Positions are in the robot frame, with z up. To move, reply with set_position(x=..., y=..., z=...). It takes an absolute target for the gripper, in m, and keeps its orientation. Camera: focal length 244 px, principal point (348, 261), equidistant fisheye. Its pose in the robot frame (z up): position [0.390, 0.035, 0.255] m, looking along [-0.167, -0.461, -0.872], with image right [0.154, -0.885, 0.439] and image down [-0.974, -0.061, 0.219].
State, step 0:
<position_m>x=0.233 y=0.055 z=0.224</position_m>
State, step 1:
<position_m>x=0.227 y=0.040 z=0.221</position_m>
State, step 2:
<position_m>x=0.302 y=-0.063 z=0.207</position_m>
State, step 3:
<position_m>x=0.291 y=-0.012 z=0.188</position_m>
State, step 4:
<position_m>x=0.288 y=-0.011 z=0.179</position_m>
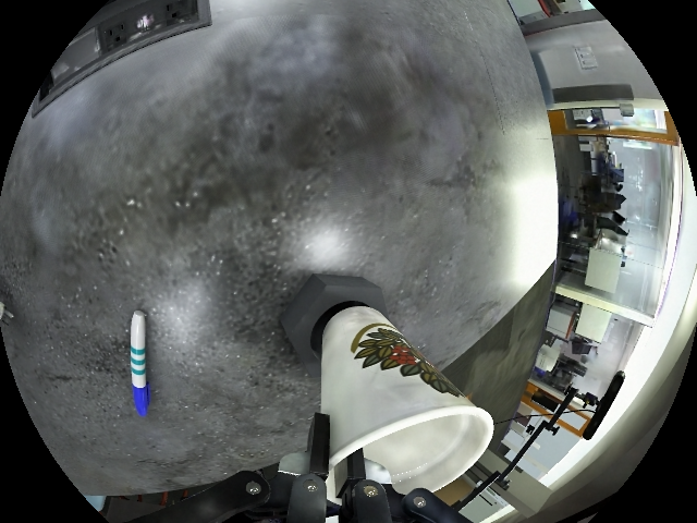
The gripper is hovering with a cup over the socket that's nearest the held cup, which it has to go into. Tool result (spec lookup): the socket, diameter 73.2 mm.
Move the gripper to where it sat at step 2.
set_position(x=0.302, y=-0.063, z=0.207)
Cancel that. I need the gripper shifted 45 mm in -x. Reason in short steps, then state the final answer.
Now at x=0.288 y=-0.011 z=0.179
Move by x=-0.045 y=0.000 z=0.000
x: 0.288 - 0.045 = 0.243
y: -0.011 + 0.000 = -0.011
z: 0.179 + 0.000 = 0.179
=> set_position(x=0.243, y=-0.011, z=0.179)
